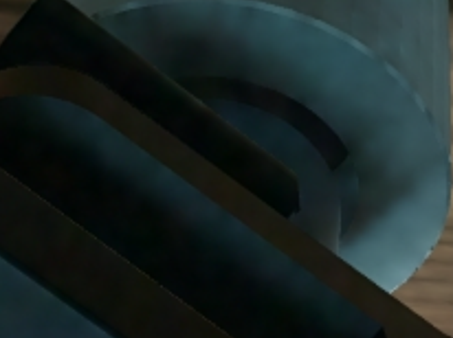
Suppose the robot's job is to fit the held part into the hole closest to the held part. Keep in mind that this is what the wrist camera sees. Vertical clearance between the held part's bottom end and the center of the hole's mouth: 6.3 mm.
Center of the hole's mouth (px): (218, 184)
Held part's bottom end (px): (213, 209)
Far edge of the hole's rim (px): (200, 276)
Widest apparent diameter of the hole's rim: 279 px
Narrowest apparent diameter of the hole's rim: 199 px
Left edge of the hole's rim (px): (81, 158)
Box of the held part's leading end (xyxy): [88, 98, 340, 310]
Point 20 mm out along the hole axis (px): (195, 300)
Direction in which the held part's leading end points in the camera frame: [0.13, -0.46, 0.88]
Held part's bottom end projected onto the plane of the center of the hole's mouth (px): (219, 175)
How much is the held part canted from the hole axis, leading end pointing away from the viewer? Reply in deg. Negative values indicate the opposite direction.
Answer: 11.1
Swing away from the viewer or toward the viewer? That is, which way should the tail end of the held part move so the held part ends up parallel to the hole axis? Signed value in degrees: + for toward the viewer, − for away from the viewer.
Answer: -11.1
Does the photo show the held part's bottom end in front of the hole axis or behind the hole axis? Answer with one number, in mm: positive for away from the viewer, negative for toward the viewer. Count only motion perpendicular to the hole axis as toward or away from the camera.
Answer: -1.8
